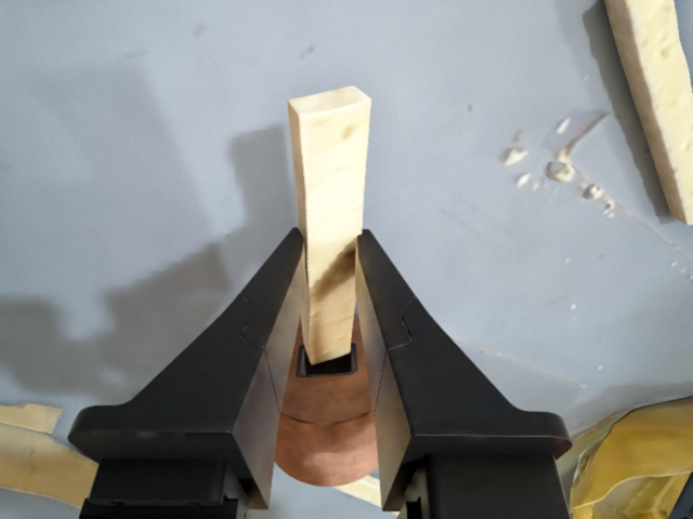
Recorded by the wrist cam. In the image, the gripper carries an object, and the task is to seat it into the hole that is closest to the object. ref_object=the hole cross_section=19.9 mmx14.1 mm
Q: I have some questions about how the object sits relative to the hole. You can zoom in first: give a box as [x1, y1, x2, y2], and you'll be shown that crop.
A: [240, 200, 450, 410]
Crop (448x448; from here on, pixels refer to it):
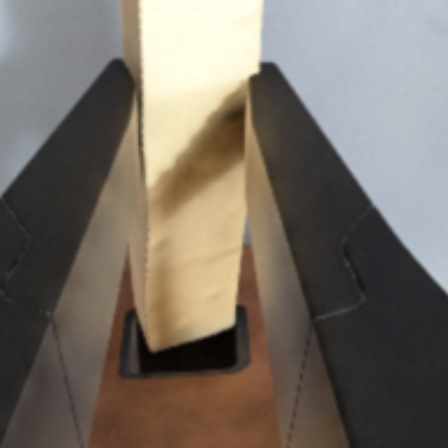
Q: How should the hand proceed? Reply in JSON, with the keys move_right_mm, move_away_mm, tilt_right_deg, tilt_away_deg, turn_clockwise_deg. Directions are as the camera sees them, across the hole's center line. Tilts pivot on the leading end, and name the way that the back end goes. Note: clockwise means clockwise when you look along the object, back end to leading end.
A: {"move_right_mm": 0.0, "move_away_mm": -0.8, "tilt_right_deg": -1, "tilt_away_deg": 9, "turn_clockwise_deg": 18}
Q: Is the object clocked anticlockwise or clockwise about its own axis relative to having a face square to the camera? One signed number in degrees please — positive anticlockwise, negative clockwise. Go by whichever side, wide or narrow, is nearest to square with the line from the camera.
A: +19
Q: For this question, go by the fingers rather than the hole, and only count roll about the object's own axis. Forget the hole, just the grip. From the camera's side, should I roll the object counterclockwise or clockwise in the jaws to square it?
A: clockwise
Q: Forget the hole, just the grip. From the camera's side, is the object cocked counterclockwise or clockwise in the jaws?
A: counterclockwise
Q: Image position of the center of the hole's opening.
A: [184, 340]
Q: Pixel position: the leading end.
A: [183, 317]
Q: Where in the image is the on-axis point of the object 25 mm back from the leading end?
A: [182, 227]
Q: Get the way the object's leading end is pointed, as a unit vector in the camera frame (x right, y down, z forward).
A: [-0.03, 0.71, 0.70]
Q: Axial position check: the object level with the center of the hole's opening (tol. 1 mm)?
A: no
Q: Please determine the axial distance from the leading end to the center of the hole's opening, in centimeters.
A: 0.5
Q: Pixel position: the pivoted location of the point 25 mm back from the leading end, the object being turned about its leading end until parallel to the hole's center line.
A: [178, 211]
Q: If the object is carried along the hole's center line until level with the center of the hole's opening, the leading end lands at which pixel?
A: [184, 337]
